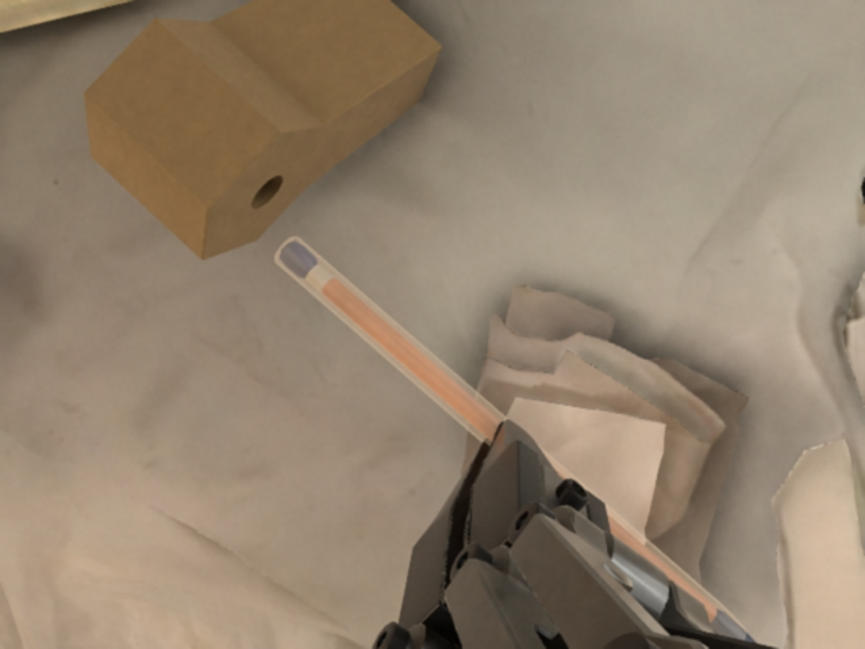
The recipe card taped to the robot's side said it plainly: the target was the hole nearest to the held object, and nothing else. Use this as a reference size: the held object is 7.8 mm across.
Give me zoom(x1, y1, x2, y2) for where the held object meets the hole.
zoom(130, 70, 400, 340)
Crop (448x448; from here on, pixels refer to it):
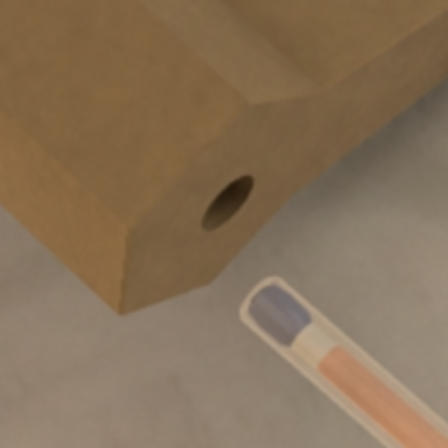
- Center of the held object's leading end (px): x=256, y=295
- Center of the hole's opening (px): x=227, y=203
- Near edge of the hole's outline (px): x=218, y=193
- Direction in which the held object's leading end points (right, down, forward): [-0.76, -0.65, 0.06]
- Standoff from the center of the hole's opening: 11.1 mm
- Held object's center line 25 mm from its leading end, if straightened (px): x=389, y=418
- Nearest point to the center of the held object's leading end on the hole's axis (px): x=286, y=257
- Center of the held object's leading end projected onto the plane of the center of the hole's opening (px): x=197, y=241

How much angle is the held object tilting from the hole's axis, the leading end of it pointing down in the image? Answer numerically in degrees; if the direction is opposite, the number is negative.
2

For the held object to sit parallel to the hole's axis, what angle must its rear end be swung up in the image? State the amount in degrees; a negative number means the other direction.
-2
